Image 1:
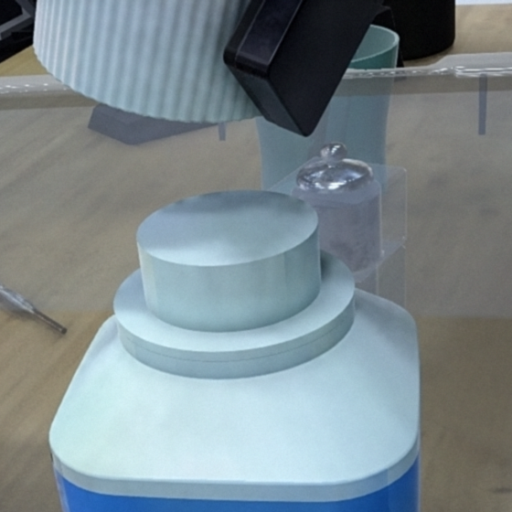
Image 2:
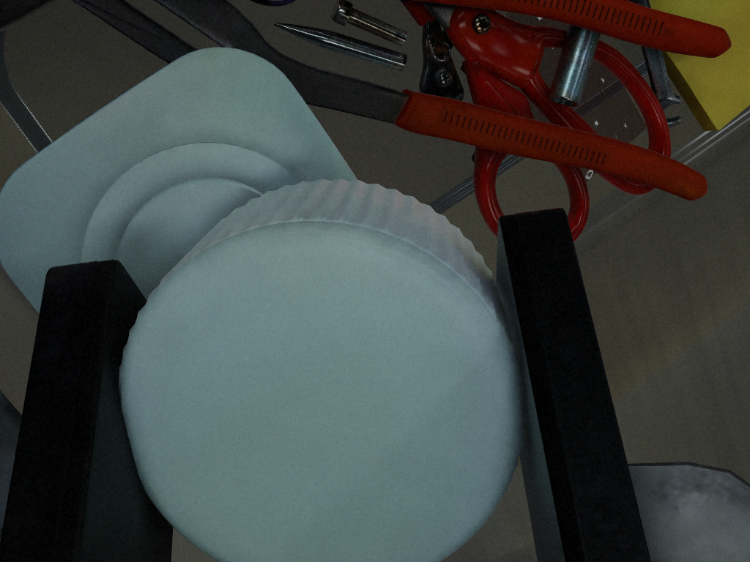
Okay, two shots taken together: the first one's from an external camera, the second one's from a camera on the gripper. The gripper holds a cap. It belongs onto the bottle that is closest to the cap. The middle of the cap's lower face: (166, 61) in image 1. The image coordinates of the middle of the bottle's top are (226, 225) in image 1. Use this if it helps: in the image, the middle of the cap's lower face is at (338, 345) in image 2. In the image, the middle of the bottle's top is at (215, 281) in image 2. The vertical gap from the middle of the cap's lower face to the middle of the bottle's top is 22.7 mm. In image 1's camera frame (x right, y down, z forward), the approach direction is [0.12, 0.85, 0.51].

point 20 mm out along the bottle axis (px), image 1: (214, 97)
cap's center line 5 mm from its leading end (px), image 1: (171, 30)
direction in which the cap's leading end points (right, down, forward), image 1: [-0.15, 0.77, 0.62]
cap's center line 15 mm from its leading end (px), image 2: (324, 399)
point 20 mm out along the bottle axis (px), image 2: (223, 314)
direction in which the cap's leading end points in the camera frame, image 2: [0.05, -0.29, 0.96]
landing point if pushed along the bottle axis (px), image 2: (308, 303)
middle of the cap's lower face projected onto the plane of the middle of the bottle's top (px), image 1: (182, 199)

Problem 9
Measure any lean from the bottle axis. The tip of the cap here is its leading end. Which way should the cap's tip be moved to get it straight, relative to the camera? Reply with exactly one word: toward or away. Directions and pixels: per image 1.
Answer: toward

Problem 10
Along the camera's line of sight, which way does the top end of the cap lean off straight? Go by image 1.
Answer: Toward the camera

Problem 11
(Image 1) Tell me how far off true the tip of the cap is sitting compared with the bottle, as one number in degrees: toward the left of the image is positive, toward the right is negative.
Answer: 15.5°

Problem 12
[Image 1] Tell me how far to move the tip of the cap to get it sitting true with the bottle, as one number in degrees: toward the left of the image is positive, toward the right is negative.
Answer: -15.5°

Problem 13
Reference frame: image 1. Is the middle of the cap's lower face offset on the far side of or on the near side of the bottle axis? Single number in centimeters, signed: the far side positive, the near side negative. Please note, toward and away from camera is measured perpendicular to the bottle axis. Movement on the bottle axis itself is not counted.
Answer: 1.2

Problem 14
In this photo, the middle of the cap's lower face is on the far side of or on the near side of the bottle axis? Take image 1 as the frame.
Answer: far side

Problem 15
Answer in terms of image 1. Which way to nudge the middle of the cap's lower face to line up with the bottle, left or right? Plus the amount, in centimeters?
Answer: right, 0.6 cm

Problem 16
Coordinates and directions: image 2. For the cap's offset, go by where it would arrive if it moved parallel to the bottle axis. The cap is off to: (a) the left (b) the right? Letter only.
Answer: b

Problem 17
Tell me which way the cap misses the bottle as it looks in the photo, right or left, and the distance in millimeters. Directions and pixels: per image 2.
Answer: Right, 13 millimeters
